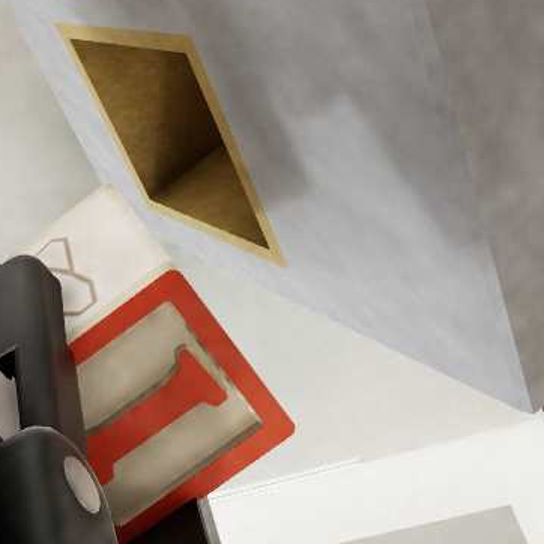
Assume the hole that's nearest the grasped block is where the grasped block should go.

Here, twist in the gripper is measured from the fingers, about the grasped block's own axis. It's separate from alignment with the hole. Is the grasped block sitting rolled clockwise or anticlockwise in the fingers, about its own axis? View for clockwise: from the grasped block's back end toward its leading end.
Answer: Anticlockwise
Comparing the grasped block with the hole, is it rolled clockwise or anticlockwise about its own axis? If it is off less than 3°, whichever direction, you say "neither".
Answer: Anticlockwise
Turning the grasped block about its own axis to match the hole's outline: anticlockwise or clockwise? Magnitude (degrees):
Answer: Clockwise, 4°
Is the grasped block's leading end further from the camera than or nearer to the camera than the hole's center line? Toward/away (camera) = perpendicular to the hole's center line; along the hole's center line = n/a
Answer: Nearer
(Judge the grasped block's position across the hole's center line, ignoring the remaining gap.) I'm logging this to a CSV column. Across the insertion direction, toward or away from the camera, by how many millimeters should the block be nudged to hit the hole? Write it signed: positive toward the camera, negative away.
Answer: -10.1
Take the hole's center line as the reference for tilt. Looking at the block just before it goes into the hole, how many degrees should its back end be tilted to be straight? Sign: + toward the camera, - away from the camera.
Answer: +17°
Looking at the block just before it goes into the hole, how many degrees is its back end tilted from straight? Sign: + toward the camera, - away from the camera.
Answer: -17°
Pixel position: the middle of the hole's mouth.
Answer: (164, 139)
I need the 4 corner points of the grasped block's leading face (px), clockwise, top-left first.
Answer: (109, 179), (175, 264), (299, 430), (214, 320)
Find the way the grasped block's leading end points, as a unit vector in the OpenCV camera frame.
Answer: [0.79, -0.60, -0.11]
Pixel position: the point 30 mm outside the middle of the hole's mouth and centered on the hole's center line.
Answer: (2, 260)
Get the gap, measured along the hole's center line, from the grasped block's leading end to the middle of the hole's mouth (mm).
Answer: 13.8 mm
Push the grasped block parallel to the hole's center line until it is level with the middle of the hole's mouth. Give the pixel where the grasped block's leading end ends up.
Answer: (275, 235)
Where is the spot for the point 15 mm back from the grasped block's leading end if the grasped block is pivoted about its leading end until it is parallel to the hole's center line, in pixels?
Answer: (110, 367)
